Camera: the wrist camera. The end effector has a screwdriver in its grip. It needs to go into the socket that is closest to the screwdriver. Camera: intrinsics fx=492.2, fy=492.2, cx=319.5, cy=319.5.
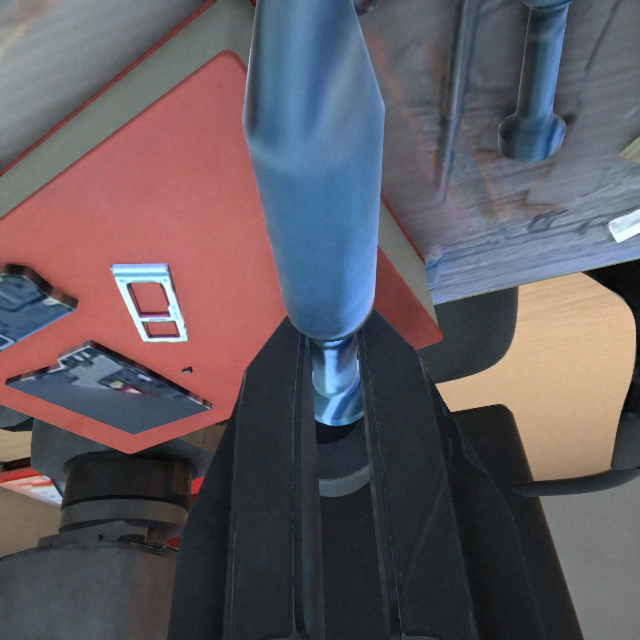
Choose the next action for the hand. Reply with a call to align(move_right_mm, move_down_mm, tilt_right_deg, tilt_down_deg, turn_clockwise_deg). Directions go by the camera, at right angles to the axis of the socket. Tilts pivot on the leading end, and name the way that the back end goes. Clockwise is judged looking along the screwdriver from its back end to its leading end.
align(-3.3, 2.6, -1, 6, 0)
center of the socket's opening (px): (322, 403)
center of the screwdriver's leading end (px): (336, 389)
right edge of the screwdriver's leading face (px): (374, 389)
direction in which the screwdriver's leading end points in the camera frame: [0.05, 0.49, 0.87]
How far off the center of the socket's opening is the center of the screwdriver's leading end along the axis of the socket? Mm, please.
Hard to tell when looking along the axis: about 0 to 9 mm. A side view would help.
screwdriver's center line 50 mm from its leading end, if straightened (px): (326, 293)
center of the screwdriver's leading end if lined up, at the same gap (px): (322, 400)
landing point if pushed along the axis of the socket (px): (337, 392)
